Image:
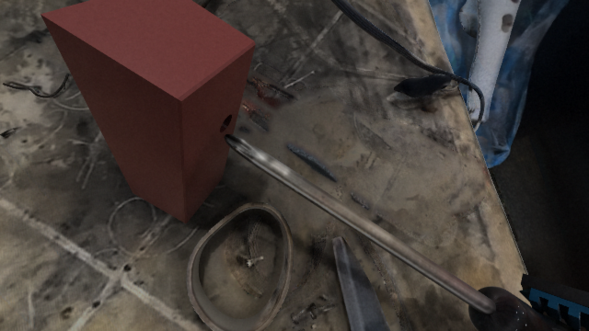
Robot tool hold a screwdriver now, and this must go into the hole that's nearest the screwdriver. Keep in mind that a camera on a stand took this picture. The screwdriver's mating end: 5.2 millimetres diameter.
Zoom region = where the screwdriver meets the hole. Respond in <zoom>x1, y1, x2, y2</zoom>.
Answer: <zoom>130, 70, 300, 240</zoom>
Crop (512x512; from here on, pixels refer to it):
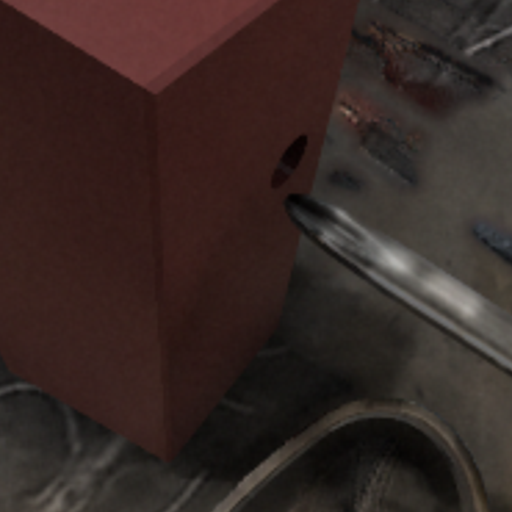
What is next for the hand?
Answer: Shift the screwdriver 0.4 cm toward the top of the picture and 0.9 cm to the far side. Then guide it straight in.
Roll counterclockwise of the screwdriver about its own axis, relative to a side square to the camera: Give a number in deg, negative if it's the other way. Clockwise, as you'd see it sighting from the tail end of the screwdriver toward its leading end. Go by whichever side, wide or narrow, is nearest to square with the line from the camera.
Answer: -17
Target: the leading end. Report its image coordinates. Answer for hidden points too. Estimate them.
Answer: (284, 199)
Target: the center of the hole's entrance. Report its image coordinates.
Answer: (289, 162)
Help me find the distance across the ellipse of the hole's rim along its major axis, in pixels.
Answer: 64 px
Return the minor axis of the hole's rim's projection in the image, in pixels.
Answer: 18 px
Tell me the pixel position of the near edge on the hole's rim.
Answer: (281, 156)
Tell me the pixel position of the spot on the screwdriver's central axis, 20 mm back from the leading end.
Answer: (455, 310)
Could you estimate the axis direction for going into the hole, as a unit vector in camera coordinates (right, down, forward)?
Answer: [-0.85, -0.53, -0.06]
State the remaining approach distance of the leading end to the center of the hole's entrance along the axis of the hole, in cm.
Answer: 0.4 cm
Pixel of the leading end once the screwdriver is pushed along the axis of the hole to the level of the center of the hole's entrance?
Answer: (247, 176)
